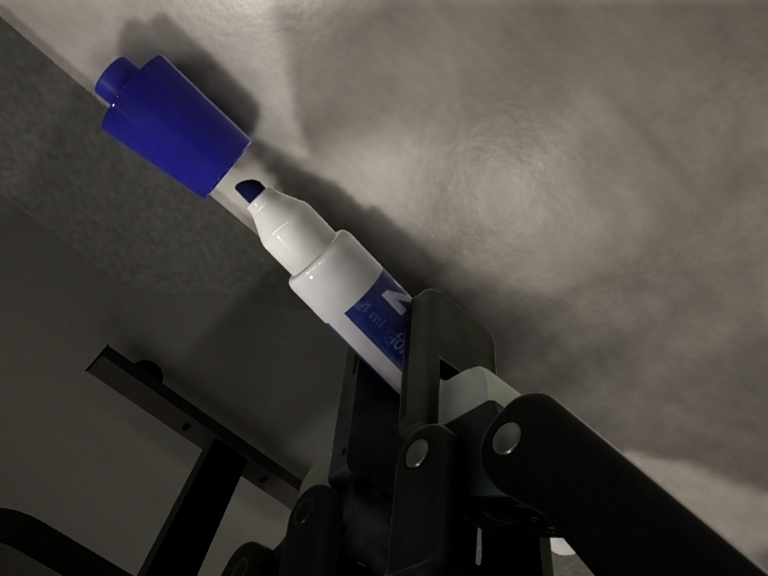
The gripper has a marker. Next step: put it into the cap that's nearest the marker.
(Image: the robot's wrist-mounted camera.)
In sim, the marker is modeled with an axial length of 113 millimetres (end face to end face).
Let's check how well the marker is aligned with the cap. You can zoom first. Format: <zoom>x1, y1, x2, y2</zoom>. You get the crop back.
<zoom>170, 90, 400, 320</zoom>
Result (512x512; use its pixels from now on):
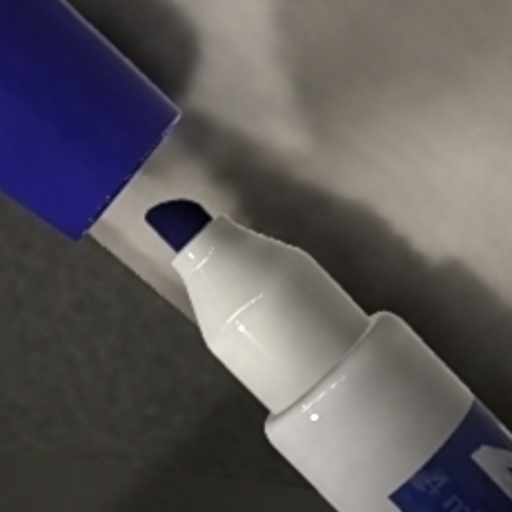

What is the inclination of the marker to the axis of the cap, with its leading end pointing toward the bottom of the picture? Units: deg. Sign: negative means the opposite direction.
-7
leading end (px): (153, 205)
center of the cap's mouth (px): (129, 177)
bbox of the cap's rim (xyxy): [83, 121, 175, 234]
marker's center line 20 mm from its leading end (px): (305, 360)
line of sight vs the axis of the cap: 89°
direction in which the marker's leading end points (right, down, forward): [-0.68, -0.71, -0.21]
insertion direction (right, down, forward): [-0.75, -0.61, -0.27]
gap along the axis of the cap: 3.2 mm
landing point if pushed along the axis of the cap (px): (125, 182)
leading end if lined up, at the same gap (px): (157, 200)
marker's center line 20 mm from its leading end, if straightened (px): (321, 340)
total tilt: 8°
